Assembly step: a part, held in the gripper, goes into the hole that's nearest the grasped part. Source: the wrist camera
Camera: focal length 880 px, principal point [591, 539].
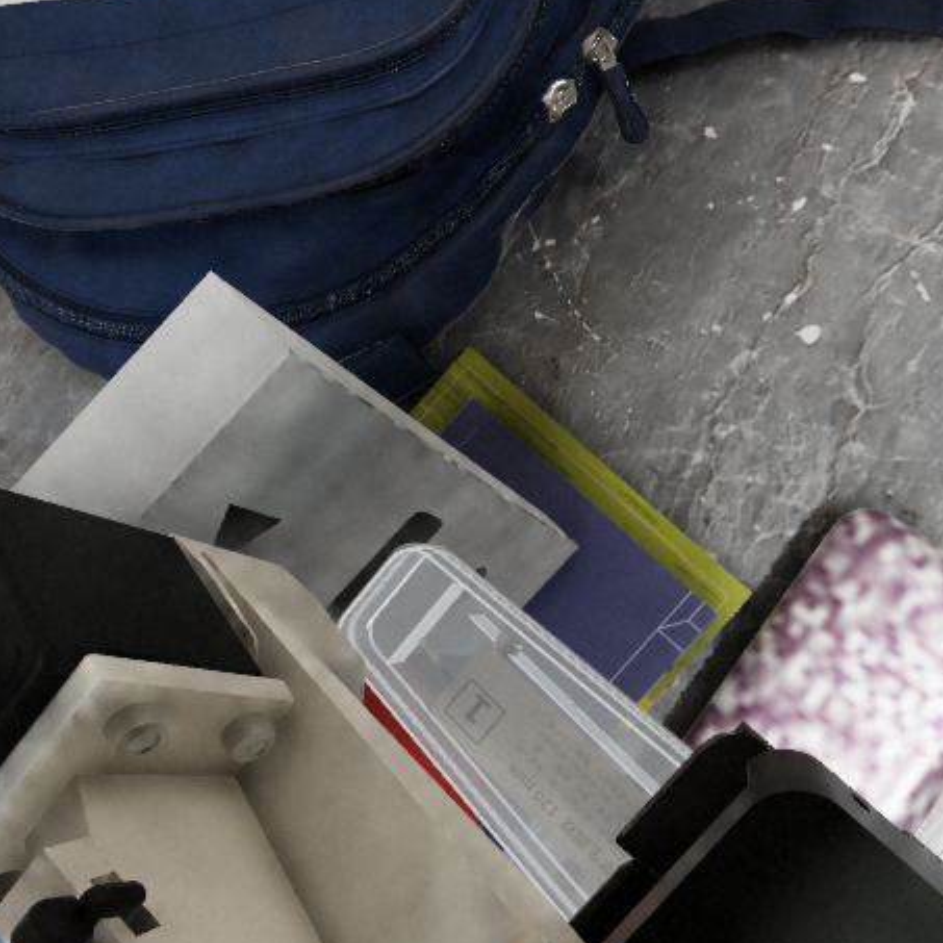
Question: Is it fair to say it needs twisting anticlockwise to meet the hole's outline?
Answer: No
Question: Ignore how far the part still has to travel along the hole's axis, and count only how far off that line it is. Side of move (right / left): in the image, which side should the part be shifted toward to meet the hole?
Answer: Right
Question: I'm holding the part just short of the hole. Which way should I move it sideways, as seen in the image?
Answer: Right.
